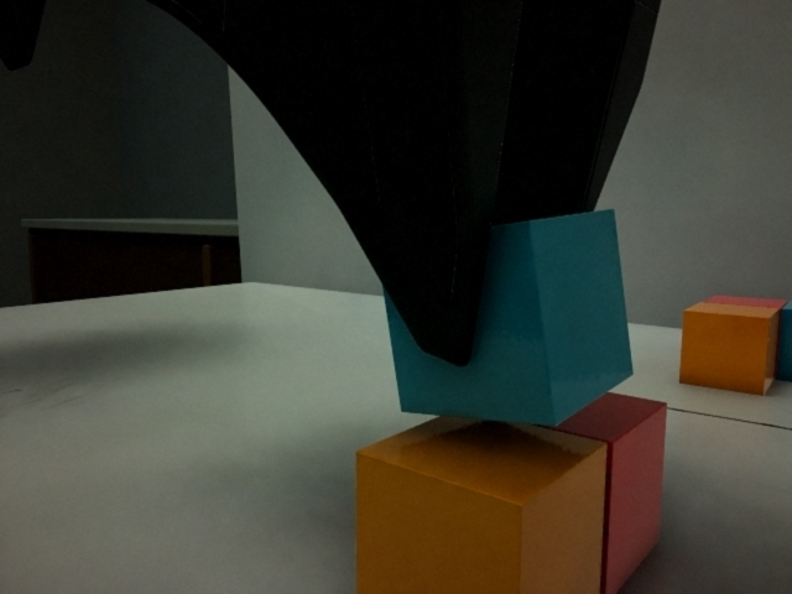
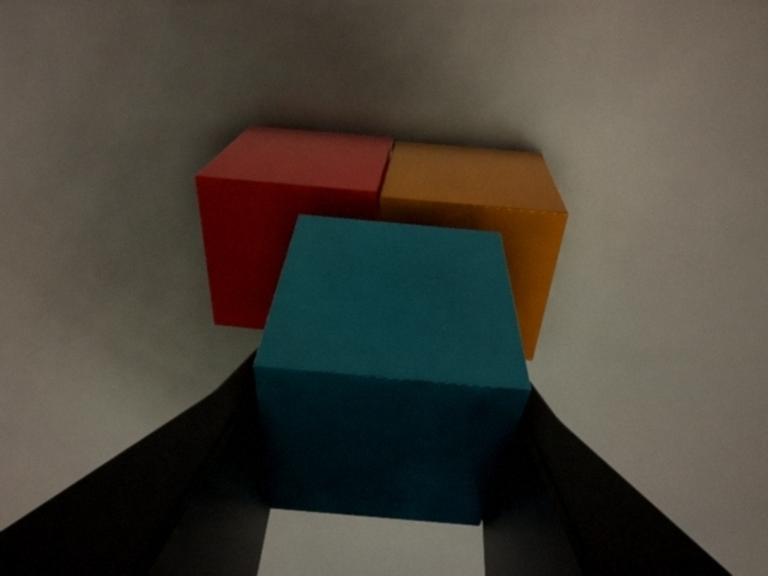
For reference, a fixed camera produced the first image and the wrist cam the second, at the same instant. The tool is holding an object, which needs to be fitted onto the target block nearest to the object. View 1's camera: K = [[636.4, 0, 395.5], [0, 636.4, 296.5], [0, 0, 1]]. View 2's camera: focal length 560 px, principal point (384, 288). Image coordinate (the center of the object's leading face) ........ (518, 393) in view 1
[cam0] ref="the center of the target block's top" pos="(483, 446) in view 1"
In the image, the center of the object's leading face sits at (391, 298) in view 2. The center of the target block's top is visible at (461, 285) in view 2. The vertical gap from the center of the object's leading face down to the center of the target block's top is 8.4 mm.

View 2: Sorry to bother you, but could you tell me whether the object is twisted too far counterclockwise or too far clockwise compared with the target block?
Clockwise
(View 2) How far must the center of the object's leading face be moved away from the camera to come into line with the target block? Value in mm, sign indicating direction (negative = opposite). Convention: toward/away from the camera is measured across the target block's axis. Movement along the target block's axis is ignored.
0.3
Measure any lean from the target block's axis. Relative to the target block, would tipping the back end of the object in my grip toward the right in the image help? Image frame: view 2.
No
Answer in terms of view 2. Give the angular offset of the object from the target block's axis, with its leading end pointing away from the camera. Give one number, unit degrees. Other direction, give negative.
-8.4
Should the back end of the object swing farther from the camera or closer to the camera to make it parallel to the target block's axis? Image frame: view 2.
closer
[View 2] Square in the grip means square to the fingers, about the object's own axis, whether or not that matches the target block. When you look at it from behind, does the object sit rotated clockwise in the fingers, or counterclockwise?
clockwise
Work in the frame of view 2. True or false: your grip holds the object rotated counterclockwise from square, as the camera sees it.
False
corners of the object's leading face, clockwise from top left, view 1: (400, 412), (492, 370), (634, 375), (555, 427)
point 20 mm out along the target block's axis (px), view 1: (485, 356)
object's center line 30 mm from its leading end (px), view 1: (501, 267)
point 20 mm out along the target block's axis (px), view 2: (463, 336)
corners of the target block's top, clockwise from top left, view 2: (379, 195), (570, 212), (533, 362), (371, 345)
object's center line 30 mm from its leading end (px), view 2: (385, 409)
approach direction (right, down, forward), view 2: [0.10, -0.52, 0.85]
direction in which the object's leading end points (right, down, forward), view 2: [0.05, -0.64, 0.77]
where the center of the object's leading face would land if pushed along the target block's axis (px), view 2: (394, 279)
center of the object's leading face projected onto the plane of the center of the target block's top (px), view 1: (517, 427)
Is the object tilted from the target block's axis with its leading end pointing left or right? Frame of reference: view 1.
right
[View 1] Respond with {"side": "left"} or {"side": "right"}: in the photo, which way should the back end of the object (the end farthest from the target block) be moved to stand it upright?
{"side": "right"}
